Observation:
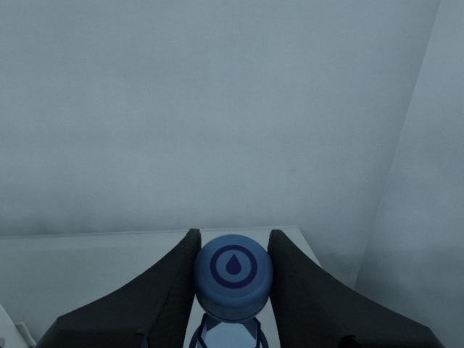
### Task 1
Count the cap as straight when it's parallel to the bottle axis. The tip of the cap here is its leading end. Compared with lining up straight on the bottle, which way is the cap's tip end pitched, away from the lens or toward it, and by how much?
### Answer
Away from the lens, 16°
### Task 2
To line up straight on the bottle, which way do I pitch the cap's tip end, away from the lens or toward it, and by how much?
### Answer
Toward the lens, 16°
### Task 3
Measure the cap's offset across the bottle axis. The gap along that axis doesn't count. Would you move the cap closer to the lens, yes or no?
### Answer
Yes
